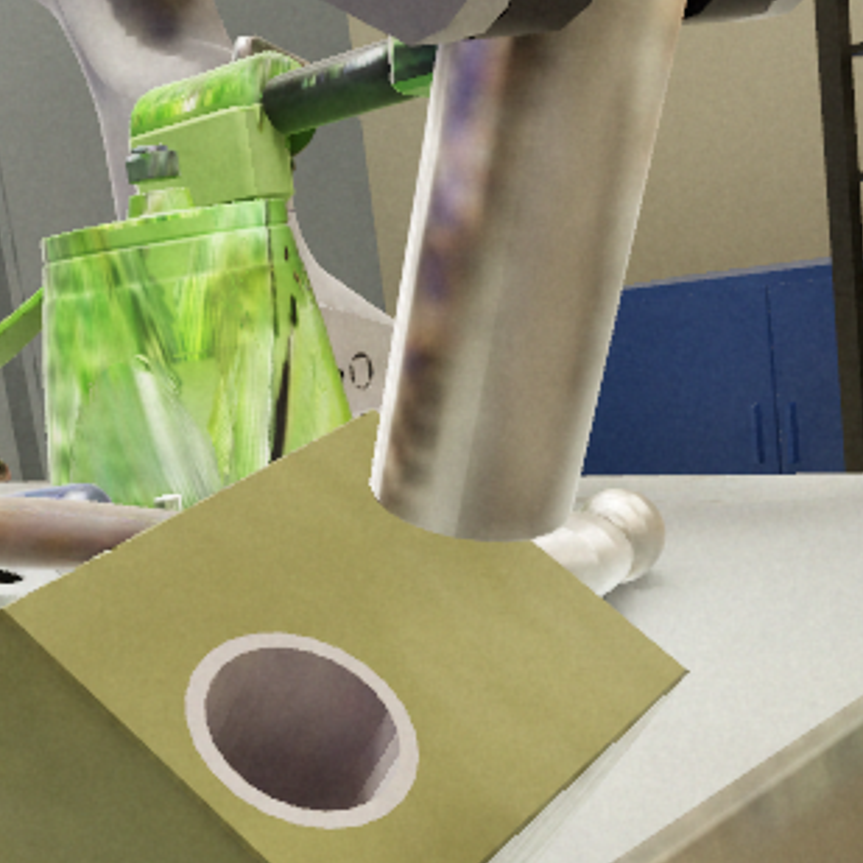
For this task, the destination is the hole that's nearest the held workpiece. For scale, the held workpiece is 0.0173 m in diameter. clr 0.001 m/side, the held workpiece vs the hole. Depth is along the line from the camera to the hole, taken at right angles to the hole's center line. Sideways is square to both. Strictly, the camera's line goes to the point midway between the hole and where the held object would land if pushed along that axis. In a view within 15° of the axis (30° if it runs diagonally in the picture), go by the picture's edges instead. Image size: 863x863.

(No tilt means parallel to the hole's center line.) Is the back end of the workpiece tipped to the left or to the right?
left
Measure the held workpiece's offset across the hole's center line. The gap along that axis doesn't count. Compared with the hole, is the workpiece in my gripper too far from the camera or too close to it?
It's too far from the camera.
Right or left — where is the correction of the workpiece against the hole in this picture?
Left
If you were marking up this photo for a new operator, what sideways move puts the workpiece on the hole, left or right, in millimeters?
Left, 3.0 mm
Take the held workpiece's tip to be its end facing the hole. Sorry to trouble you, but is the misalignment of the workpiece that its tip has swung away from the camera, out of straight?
No
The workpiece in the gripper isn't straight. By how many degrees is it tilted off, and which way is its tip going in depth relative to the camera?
13°, tip toward the camera
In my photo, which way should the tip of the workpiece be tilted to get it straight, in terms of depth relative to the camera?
Away from the camera
